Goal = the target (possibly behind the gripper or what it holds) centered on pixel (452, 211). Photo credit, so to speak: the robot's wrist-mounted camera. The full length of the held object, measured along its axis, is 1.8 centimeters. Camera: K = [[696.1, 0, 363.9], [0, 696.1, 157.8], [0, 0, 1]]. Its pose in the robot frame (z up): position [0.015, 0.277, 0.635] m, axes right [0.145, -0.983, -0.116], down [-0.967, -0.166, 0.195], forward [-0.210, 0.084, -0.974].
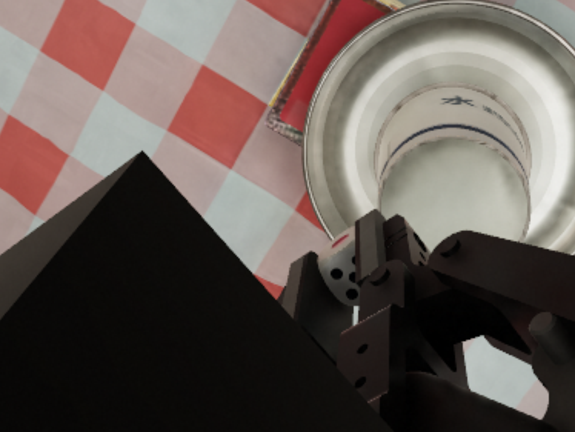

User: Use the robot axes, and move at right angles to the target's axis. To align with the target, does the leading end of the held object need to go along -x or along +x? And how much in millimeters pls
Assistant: 9.6 mm +x

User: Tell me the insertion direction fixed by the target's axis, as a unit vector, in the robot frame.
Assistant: [0.00, 0.00, -1.00]

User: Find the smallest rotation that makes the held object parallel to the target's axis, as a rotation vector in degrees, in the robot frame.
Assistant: [-3, 3, 0]

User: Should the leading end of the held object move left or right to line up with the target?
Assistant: Right

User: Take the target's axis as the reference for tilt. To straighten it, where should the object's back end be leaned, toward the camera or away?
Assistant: It should be leaned toward the camera.

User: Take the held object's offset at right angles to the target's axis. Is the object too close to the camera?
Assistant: No.

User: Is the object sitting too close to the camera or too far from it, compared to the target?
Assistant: Too far
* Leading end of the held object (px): [360, 253]
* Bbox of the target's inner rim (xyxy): [380, 138, 527, 281]
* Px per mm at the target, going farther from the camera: 2.8
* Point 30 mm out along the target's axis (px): [453, 238]
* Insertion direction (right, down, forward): [0.12, -0.19, 0.97]
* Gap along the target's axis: 30.9 mm
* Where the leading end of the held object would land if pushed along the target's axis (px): [370, 224]
